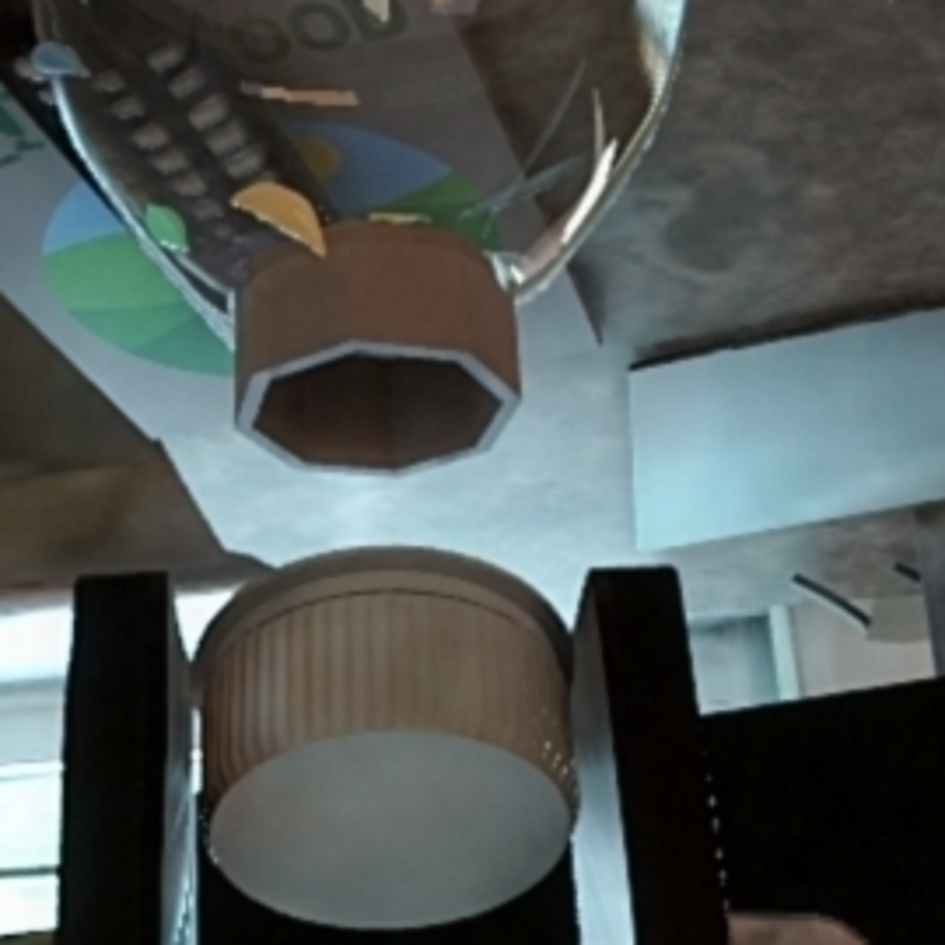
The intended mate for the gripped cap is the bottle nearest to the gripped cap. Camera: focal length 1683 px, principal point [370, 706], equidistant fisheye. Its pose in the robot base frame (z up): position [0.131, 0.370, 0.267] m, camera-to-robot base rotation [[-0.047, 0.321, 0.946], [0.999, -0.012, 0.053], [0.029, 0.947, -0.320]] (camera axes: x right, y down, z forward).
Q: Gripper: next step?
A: Swing the gripped cap's back end 18.8° away from the viewer, pivoting on its leading end. Move the gripped cap 0.6 mm toward the viewer. Then slide it straight on.
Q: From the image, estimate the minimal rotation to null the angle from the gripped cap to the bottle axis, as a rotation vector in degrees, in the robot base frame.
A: [-1, 19, 0]
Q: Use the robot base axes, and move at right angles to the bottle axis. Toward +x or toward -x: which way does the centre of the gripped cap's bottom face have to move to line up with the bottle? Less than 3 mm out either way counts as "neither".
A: neither
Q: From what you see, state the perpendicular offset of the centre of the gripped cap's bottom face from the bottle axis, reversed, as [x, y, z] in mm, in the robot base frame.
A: [-0.6, 0.1, 0.0]
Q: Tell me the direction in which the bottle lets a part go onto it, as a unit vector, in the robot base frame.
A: [0.00, 0.00, -1.00]
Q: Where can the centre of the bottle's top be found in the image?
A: [376, 414]
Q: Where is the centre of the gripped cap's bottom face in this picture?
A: [383, 673]
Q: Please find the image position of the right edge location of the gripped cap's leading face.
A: [574, 665]
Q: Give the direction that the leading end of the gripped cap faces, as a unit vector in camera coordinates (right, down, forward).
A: [-0.03, -0.79, 0.61]
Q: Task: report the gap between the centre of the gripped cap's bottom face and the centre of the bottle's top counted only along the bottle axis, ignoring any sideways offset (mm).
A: 22.9
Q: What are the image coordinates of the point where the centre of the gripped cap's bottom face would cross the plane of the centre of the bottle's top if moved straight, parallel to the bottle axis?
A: [374, 418]
